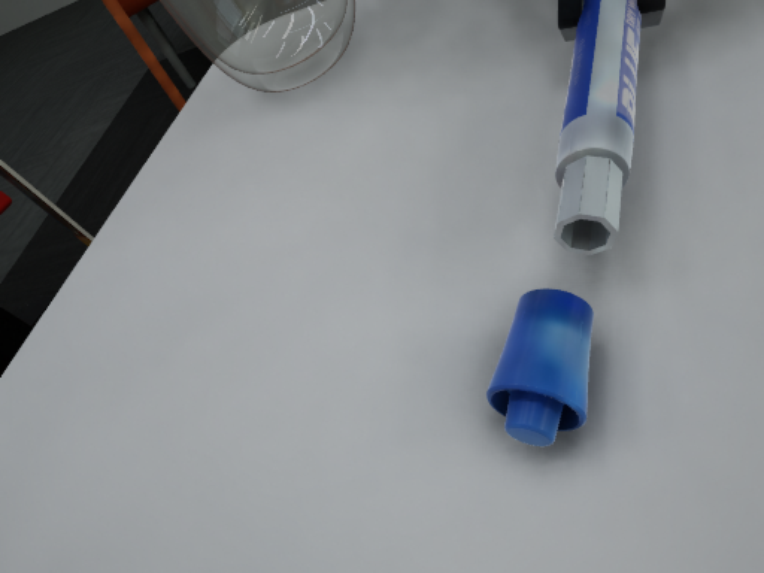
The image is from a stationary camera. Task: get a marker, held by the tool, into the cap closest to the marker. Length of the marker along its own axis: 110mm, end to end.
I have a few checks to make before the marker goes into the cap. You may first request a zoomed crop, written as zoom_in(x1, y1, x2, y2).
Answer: zoom_in(480, 60, 750, 330)
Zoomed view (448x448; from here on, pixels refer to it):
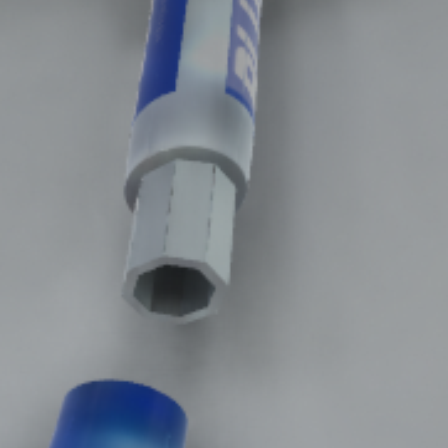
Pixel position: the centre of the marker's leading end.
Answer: [173, 291]
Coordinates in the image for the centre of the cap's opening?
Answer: [123, 415]
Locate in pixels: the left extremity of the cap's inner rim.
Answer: [67, 405]
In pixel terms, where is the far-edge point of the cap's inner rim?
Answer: [118, 443]
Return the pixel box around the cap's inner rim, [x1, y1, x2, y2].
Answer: [68, 383, 181, 445]
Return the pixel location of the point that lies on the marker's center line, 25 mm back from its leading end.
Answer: [187, 162]
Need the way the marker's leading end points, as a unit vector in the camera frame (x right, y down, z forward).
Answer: [-0.30, 0.79, -0.53]
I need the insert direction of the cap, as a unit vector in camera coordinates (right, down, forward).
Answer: [-0.34, 0.80, -0.50]
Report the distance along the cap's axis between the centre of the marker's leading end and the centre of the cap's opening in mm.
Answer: 13.4 mm
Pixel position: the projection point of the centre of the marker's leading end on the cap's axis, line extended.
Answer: [139, 336]
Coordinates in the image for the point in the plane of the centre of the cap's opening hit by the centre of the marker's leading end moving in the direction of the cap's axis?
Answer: [157, 374]
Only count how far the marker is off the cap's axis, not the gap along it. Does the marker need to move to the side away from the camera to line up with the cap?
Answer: Yes
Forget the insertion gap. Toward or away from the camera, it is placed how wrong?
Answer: Too much toward the camera
